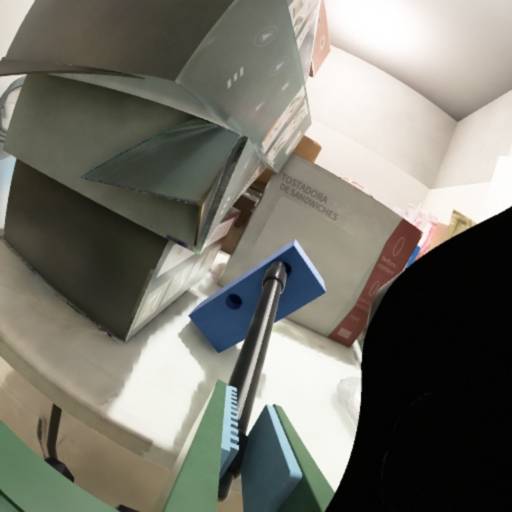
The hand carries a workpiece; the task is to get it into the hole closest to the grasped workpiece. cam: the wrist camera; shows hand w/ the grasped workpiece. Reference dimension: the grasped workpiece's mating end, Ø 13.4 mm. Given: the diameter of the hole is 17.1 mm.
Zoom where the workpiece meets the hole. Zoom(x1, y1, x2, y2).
zoom(240, 230, 340, 330)
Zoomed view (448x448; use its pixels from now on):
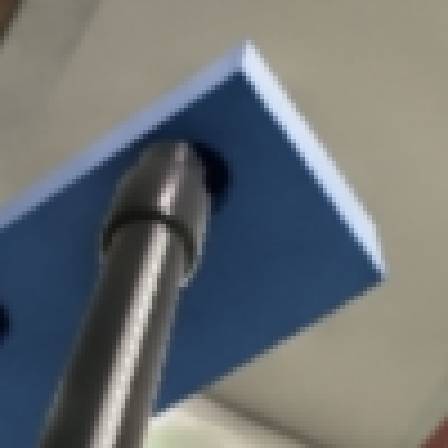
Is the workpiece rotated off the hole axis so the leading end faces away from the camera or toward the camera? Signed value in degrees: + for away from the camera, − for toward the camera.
-7.1
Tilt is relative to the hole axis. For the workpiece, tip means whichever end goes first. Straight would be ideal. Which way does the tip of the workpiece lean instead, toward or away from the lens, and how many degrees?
Toward the lens, 7.1°
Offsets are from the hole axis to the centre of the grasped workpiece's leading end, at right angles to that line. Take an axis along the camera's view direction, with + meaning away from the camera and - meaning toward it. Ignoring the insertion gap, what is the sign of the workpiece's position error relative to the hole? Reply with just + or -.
-
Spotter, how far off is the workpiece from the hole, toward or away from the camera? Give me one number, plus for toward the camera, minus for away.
+1.8 mm
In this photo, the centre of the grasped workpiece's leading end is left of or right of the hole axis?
Left
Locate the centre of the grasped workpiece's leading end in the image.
[171, 168]
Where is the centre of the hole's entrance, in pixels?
[189, 181]
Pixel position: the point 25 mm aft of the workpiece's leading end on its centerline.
[157, 219]
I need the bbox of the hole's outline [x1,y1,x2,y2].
[148, 141, 230, 221]
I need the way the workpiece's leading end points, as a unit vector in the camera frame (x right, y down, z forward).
[0.18, -0.34, 0.92]
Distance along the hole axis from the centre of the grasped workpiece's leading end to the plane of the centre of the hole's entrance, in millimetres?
Can't tell exactly from this far: roughly 0 to 9 mm. A closer look would help.
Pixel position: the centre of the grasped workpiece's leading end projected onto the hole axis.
[188, 183]
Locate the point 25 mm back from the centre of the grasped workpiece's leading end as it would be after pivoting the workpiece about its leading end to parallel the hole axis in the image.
[158, 203]
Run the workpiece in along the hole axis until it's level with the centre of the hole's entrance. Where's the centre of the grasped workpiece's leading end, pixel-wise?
[172, 167]
